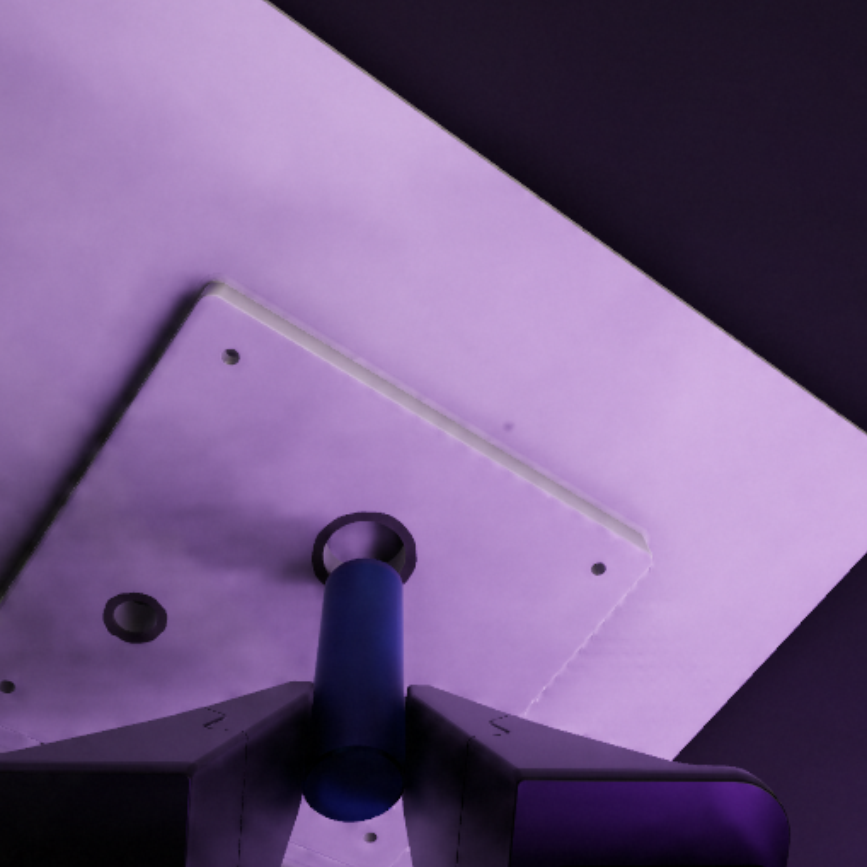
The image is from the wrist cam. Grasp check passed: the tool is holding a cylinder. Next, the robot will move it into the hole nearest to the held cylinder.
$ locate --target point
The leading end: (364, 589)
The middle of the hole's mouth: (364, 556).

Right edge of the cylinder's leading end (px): (403, 589)
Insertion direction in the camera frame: [-0.13, -0.36, 0.92]
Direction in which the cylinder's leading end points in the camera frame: [-0.13, -0.37, 0.92]
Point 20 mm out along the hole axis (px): (361, 617)
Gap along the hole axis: 7.7 mm
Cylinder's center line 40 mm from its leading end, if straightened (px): (355, 738)
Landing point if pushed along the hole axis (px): (365, 567)
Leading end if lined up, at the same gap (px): (363, 578)

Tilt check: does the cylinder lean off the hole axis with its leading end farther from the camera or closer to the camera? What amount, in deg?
Closer, 0.9°

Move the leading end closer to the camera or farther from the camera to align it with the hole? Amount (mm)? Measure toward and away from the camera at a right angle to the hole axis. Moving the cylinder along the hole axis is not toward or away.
Closer, 2.6 mm
